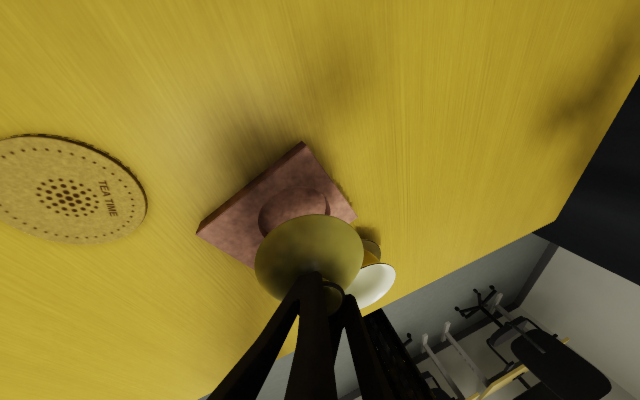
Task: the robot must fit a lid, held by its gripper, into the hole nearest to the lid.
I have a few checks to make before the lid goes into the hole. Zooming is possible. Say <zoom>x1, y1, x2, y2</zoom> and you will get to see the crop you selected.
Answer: <zoom>160, 90, 390, 320</zoom>
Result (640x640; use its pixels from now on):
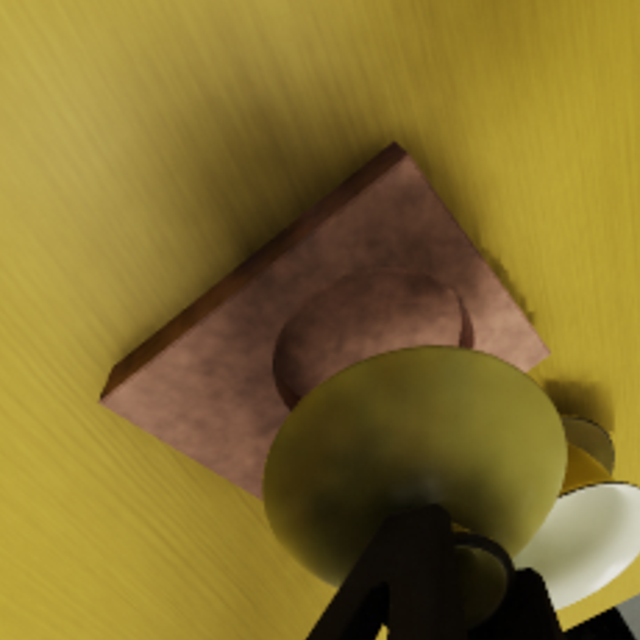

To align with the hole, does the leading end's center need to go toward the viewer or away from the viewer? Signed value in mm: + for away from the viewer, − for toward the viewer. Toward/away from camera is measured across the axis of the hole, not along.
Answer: 16

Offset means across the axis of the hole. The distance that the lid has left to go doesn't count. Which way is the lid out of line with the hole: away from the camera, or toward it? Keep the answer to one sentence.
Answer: It is out of line toward the camera.

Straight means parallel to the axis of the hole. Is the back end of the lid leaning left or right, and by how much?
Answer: Left, 5°

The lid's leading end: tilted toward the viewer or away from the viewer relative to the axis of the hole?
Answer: Away

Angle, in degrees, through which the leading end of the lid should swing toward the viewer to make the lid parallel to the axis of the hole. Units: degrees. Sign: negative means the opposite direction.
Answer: 8

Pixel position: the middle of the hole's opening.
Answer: [379, 360]

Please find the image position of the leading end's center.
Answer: [421, 479]

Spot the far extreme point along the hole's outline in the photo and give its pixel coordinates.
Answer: [404, 430]

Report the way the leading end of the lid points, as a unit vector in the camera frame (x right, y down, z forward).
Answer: [-0.19, -0.37, 0.91]

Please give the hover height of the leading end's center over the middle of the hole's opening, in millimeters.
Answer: 77 mm

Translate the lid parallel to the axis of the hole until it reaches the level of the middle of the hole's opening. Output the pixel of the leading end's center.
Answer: [367, 326]
